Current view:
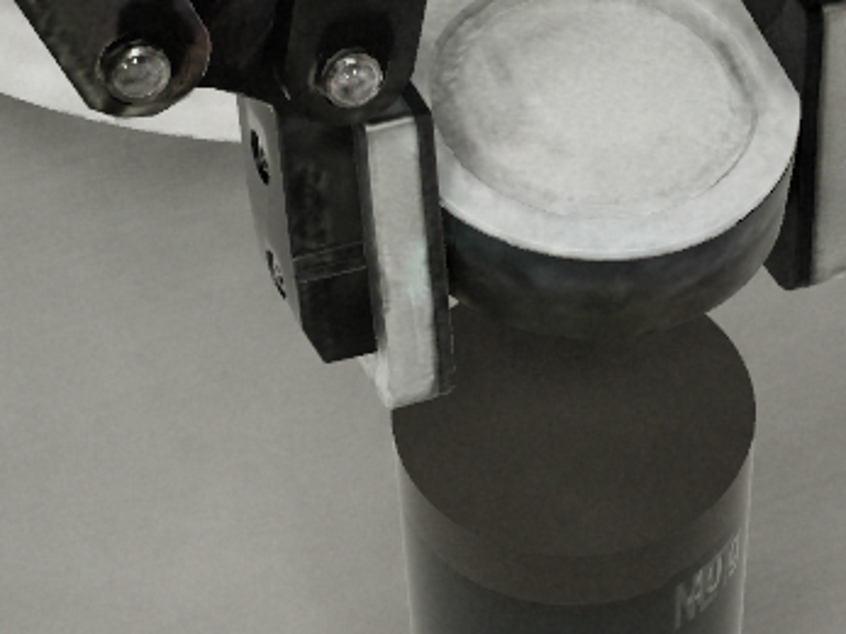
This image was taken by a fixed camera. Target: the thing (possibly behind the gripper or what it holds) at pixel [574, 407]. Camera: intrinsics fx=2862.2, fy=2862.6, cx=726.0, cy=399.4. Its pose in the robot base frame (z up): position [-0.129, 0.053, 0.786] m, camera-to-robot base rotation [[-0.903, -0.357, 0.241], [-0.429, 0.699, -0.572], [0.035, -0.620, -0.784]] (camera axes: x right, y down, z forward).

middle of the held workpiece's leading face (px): [583, 179]
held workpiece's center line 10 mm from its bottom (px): [591, 111]
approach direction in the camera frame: [-0.04, 0.62, 0.78]
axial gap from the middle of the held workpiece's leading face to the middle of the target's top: 38.1 mm
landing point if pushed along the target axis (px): [585, 415]
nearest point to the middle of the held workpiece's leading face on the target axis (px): [572, 170]
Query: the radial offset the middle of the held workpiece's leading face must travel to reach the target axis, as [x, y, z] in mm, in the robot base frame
[1.6, -0.5, 0.0]
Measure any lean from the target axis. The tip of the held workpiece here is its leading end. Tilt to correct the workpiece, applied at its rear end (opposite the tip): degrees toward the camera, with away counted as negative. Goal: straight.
-2°
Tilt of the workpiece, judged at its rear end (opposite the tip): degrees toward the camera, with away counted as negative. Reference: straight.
2°
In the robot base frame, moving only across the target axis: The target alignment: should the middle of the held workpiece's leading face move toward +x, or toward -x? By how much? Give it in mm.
1.6 mm +x
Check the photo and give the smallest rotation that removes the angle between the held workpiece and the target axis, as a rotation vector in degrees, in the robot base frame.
[-1, 4, 0]
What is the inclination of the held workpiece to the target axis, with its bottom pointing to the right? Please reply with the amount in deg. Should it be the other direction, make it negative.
-4
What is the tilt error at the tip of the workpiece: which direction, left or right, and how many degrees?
Left, 4°
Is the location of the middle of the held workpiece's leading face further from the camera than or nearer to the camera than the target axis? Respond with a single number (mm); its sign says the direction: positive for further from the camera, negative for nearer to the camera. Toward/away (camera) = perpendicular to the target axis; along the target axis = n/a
-1.1
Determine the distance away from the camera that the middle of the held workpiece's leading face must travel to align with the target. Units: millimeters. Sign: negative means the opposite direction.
1.1
